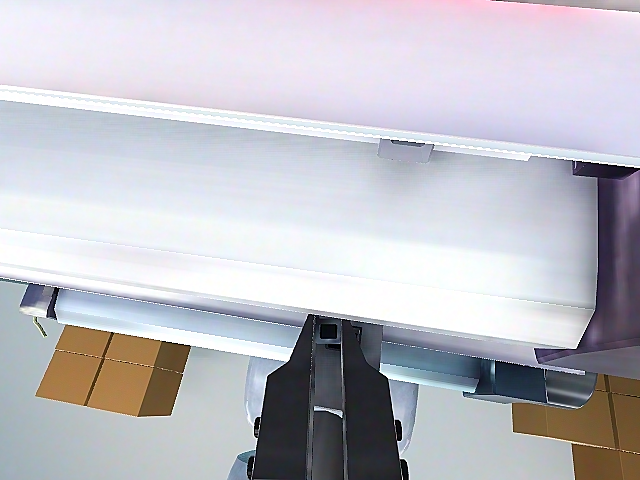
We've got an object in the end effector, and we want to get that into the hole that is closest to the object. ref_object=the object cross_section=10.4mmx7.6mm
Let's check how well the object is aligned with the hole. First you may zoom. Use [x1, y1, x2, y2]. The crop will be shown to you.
[270, 270, 390, 390]
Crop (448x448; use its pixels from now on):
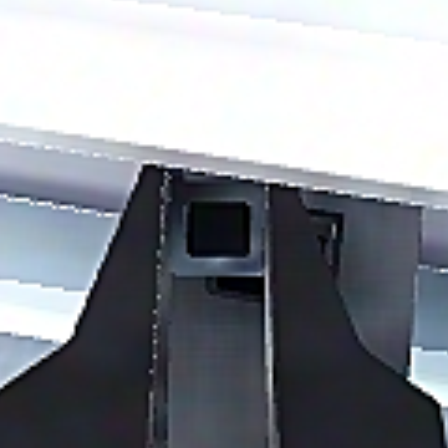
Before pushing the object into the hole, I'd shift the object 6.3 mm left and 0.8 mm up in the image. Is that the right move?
Not yet. That move goes the wrong way. Swing the object's back end 18.1° down in the image, pivoting on its leading end. Twist it 8.9° clockwise, as seen from its back end. Move the object 6.3 mm right and 0.8 mm up in the image. Then guide it straight in.
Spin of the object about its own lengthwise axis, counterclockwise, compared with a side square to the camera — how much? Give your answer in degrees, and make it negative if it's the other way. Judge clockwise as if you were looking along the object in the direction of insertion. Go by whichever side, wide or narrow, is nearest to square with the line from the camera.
-0.7
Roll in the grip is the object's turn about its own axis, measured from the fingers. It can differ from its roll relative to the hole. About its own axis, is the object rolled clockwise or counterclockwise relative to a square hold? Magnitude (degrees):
Counterclockwise, 0.3°
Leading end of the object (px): [218, 243]
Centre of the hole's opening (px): [275, 253]
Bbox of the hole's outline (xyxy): [212, 201, 335, 307]
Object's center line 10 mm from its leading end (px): [217, 194]
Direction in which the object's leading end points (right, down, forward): [0.03, 0.68, 0.74]
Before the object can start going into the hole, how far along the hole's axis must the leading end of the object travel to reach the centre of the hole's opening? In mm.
Hard to tell when looking along the axis: roughly 9 to 25 mm. A look from the side would help.
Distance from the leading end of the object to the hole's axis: 6.4 mm
